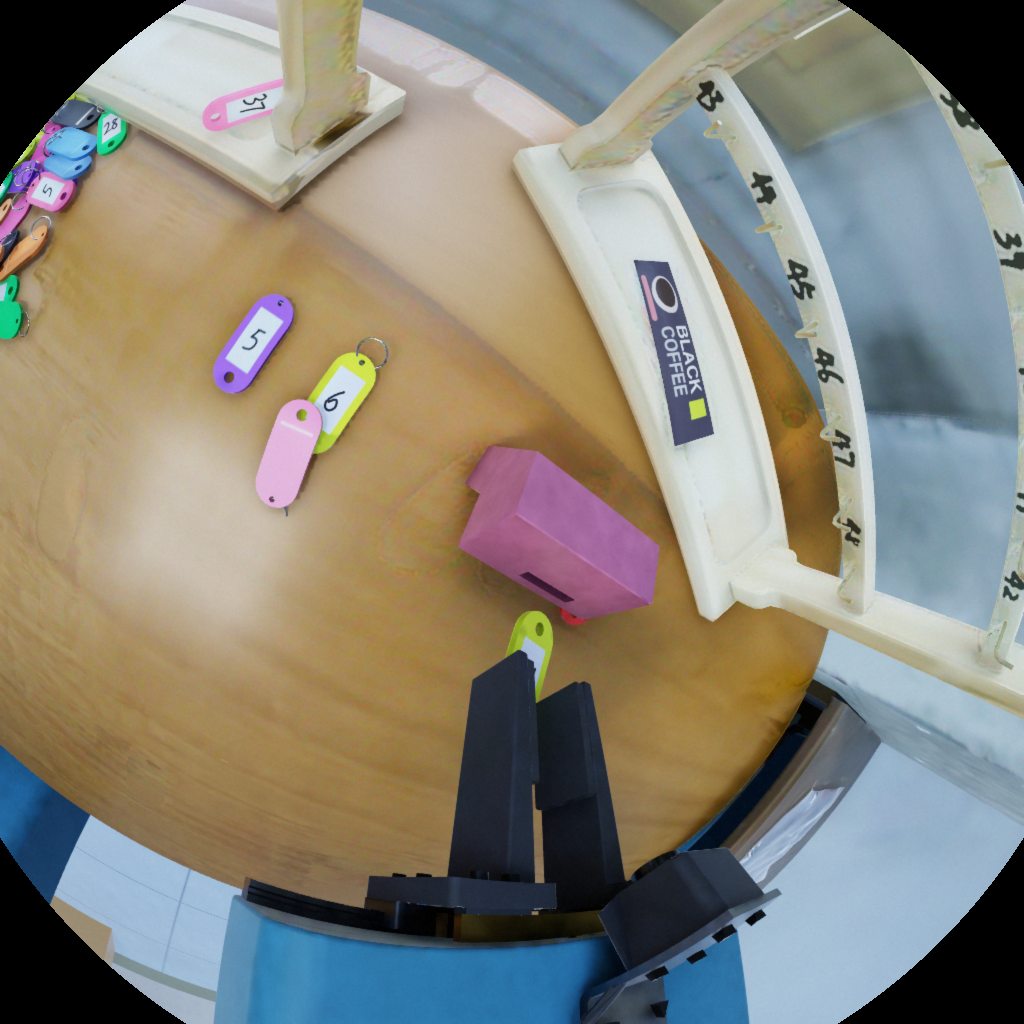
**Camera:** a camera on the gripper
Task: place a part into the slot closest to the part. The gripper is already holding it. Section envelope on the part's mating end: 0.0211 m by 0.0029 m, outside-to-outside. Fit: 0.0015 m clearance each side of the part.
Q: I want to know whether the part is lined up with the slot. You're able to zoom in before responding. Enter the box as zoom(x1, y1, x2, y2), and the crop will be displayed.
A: zoom(470, 530, 600, 660)
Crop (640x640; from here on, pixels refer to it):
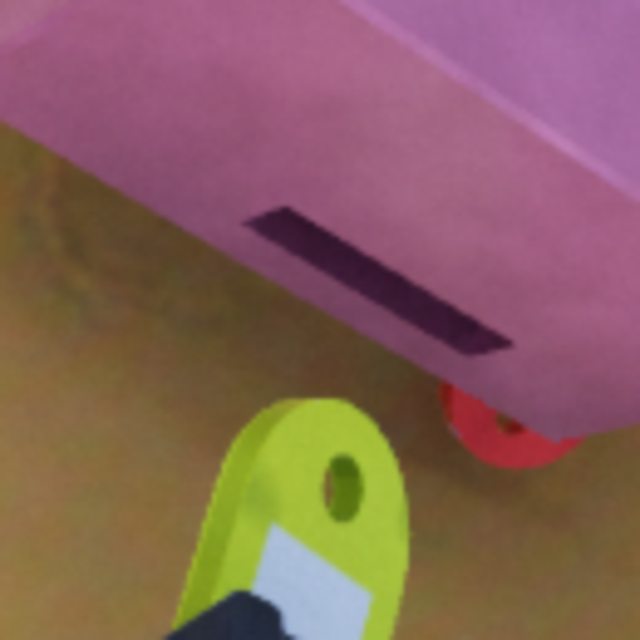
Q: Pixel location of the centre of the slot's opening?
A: (381, 285)
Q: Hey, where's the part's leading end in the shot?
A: (348, 413)
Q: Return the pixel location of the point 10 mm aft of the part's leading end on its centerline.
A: (315, 531)
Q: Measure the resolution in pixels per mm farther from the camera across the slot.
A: 5.4
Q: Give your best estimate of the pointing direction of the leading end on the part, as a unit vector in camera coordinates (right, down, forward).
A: [0.27, -0.78, 0.57]
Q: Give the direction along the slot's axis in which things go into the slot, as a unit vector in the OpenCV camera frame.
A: [0.28, -0.79, 0.55]
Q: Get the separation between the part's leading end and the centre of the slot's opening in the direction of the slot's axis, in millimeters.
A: 9.9
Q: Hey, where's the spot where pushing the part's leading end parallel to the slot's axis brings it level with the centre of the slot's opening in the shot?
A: (380, 301)
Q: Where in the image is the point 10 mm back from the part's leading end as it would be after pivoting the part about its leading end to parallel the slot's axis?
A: (314, 531)
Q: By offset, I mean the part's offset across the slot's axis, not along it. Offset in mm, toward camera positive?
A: -2.9 mm
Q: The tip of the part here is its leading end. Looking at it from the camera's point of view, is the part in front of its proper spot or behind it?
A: behind
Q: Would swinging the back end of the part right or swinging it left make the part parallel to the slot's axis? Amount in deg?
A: 1° left
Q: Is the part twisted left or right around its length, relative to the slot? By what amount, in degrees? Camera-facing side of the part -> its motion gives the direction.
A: 17° right
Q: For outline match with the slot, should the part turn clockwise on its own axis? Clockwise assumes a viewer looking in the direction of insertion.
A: No
